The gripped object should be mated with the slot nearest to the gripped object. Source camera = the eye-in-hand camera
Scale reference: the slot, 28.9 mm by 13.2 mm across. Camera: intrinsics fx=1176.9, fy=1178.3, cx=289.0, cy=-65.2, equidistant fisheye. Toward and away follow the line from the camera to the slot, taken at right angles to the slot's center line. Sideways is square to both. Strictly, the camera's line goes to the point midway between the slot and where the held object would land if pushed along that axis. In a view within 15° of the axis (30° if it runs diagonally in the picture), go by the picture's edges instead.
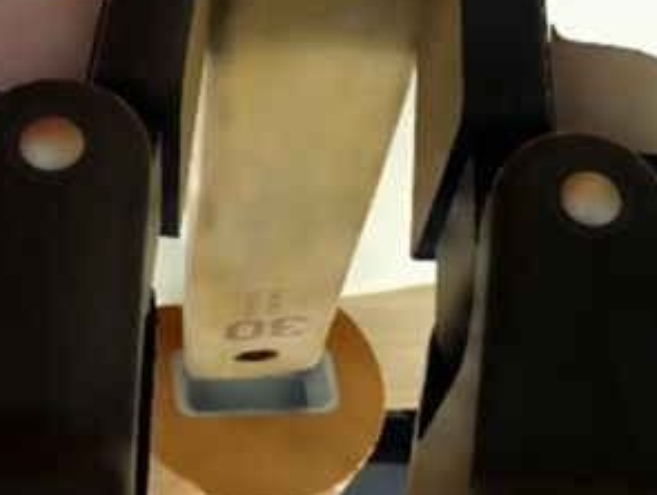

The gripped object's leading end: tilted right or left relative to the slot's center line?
Right
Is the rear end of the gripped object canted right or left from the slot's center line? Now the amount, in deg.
Left, 4.4 deg
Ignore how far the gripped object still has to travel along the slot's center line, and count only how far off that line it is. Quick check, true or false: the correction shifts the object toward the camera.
False
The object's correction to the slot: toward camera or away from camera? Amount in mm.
Away from camera, 4.3 mm.
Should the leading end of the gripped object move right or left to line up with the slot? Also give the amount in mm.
Right, 2.8 mm
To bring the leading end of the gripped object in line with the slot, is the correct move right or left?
Right
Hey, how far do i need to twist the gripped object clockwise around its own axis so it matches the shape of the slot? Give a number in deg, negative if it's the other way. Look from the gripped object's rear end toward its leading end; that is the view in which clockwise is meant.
-1.1
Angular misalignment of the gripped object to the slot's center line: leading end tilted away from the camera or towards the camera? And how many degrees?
Away, 14.9 deg
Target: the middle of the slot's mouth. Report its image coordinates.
(256, 380)
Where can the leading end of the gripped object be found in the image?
(250, 358)
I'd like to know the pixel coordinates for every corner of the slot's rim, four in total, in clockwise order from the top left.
(179, 351), (320, 348), (332, 407), (187, 412)
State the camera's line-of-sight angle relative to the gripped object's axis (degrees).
16.5 deg
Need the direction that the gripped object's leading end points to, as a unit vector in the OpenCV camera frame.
[-0.08, 0.60, 0.80]
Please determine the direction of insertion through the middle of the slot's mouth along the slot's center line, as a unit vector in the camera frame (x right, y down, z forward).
[-0.25, 0.73, 0.64]
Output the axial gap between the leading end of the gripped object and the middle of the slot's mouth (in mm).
13.8 mm
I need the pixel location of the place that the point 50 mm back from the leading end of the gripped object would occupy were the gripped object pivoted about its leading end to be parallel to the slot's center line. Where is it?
(325, 207)
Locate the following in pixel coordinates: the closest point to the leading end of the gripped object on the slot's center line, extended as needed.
(273, 347)
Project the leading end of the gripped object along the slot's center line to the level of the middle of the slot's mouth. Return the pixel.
(234, 390)
